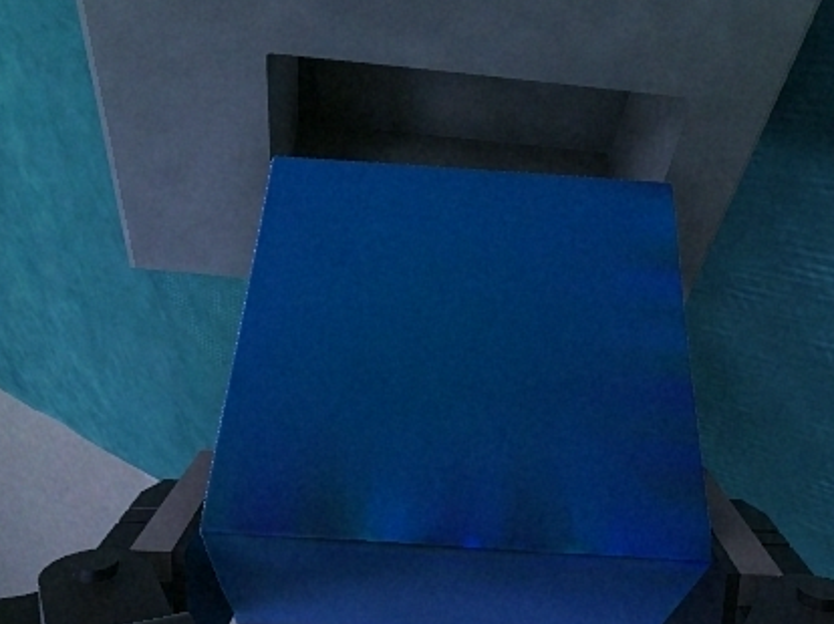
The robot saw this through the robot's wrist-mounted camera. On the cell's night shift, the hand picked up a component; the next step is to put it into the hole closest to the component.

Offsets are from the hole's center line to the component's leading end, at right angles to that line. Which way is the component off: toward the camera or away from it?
Away from the camera, 6.1 mm.
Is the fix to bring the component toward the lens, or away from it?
Toward the lens, 6.1 mm.
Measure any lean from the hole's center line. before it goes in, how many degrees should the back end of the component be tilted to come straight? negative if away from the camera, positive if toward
+6.2°
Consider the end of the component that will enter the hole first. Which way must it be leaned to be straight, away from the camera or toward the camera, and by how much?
Away from the camera, 6.2°
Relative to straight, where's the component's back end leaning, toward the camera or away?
It's leaning away from the camera.
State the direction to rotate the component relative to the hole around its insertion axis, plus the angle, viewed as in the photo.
clockwise, 2.3°
